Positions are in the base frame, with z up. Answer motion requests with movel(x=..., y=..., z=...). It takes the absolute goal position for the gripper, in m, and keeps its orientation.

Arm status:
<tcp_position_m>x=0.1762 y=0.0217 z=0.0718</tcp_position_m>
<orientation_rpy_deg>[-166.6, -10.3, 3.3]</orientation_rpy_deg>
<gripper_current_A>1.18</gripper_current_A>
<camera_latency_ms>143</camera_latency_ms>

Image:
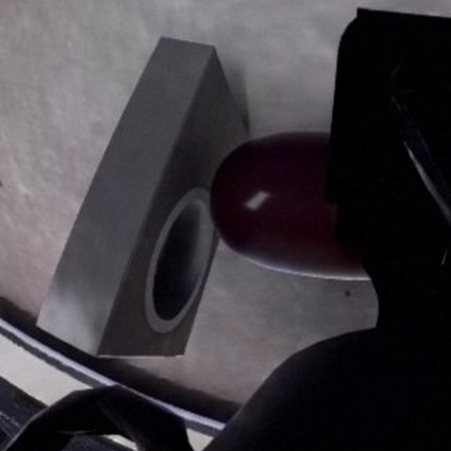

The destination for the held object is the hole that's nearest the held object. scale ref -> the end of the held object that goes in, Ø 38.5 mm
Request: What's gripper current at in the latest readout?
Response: 1.18 A

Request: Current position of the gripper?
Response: x=0.1762 y=0.0217 z=0.0718
